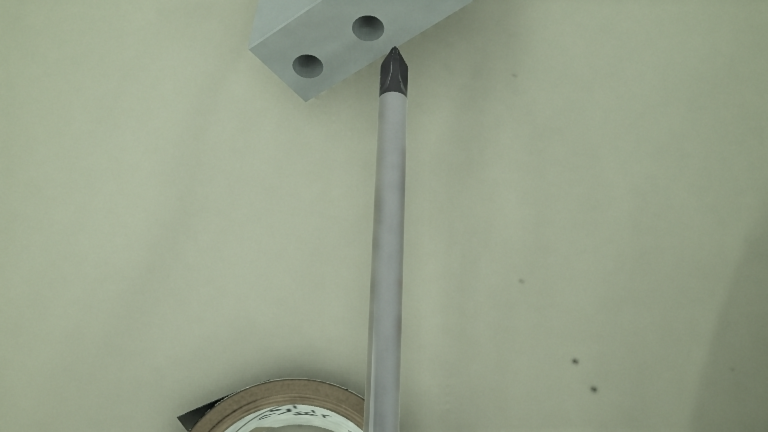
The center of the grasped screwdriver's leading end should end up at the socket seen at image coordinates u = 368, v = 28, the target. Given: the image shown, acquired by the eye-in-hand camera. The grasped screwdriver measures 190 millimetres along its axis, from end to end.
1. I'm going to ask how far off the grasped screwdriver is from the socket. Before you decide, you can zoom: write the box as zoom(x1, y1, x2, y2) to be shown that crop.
zoom(310, 0, 530, 220)
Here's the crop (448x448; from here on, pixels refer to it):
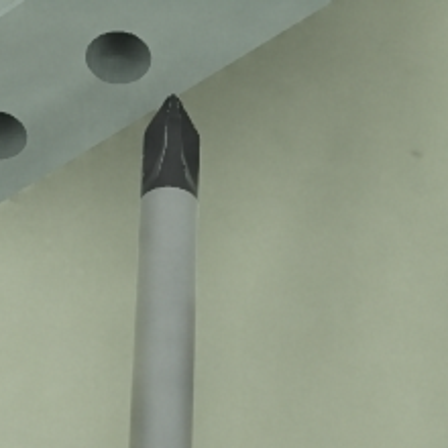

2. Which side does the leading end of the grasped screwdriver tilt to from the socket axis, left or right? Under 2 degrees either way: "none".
none

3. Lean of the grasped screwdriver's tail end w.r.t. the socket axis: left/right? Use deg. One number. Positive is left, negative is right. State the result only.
-1

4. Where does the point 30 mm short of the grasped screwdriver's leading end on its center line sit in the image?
(160, 391)

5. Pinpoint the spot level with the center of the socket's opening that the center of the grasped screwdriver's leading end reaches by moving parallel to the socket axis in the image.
(176, 36)

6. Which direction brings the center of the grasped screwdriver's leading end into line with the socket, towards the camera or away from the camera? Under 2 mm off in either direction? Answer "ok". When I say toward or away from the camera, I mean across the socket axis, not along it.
Away

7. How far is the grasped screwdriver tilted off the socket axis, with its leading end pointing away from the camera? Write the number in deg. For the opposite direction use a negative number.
-11

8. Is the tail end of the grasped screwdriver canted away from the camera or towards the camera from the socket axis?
Away

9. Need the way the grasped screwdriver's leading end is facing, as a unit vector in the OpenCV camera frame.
[0.04, -0.86, 0.52]

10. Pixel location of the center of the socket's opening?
(118, 58)

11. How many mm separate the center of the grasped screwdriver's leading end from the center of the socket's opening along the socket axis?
8.8 mm
